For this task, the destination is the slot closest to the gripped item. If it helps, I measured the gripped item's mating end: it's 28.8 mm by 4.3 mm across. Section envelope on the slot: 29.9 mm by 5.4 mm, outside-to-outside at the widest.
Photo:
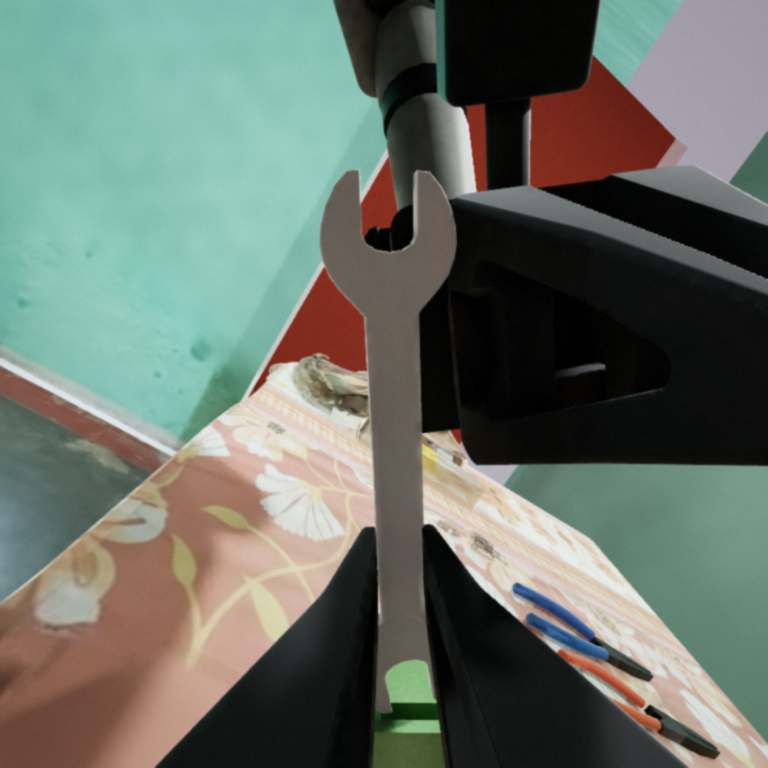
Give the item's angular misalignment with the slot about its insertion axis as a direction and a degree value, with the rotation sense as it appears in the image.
anticlockwise 10 deg
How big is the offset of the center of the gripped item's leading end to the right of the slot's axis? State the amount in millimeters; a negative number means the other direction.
-8
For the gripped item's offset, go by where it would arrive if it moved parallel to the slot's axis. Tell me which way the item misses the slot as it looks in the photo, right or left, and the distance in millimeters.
Left, 8 millimeters
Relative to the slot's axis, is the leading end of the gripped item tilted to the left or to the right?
right
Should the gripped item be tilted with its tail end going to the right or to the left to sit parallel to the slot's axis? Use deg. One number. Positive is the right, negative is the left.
3
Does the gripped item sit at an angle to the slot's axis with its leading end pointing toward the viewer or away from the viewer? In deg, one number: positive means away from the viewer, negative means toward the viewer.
6
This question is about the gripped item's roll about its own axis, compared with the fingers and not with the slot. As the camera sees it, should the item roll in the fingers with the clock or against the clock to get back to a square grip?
with the clock
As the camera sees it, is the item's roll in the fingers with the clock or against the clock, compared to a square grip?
against the clock
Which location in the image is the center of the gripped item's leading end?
(406, 702)
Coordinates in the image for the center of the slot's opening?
(432, 711)
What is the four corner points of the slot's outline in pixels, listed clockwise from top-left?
(380, 702), (483, 703), (487, 721), (380, 719)
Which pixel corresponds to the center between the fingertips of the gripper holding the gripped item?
(398, 543)
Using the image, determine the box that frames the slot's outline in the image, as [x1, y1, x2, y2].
[380, 702, 487, 721]
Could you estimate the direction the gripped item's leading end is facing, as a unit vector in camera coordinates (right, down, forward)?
[0.05, 0.97, 0.24]
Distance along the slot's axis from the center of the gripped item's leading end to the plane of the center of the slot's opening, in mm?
2 mm
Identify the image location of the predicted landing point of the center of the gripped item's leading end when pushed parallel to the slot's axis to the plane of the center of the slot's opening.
(406, 709)
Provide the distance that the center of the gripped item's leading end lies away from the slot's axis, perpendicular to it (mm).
8 mm
